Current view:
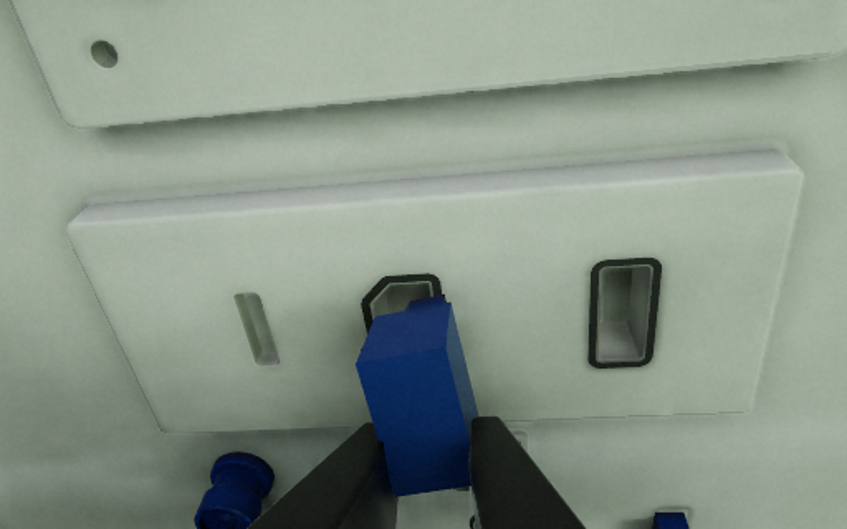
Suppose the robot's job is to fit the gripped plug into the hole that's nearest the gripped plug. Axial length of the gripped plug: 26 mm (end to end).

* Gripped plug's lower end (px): (432, 342)
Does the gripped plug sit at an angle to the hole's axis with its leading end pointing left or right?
Right
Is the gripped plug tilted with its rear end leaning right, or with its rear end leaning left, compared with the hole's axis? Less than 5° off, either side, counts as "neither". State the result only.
neither
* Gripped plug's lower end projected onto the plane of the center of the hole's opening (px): (433, 333)
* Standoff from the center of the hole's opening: 0.26 cm
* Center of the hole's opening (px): (407, 329)
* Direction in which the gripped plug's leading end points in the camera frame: [0.08, -0.30, 0.95]
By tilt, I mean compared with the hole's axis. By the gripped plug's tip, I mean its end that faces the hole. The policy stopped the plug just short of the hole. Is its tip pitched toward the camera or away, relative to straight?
Its tip is pitched away from the camera.
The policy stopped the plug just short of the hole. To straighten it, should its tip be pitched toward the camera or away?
Its tip should be pitched toward the camera.
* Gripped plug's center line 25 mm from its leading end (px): (420, 420)
